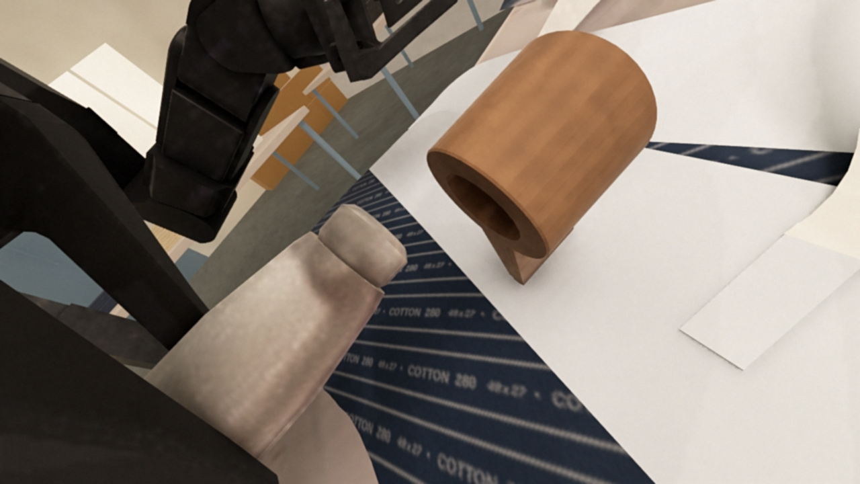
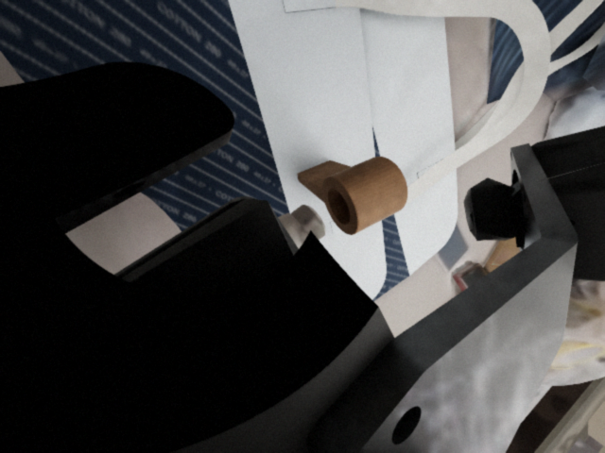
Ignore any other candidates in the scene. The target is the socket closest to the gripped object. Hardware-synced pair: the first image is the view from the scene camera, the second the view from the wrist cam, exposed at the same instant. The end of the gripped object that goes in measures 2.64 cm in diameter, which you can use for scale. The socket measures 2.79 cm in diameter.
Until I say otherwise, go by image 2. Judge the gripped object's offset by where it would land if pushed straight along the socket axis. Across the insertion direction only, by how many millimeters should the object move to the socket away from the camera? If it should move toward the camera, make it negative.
+17.8 mm
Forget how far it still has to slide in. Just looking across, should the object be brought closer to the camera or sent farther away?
farther away
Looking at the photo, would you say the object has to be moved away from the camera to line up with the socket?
Yes
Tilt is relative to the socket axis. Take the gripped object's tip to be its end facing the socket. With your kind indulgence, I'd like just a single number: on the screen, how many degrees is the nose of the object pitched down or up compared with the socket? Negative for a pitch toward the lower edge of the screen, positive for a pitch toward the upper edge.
+10°
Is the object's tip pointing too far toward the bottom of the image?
No
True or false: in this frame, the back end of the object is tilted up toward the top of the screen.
False
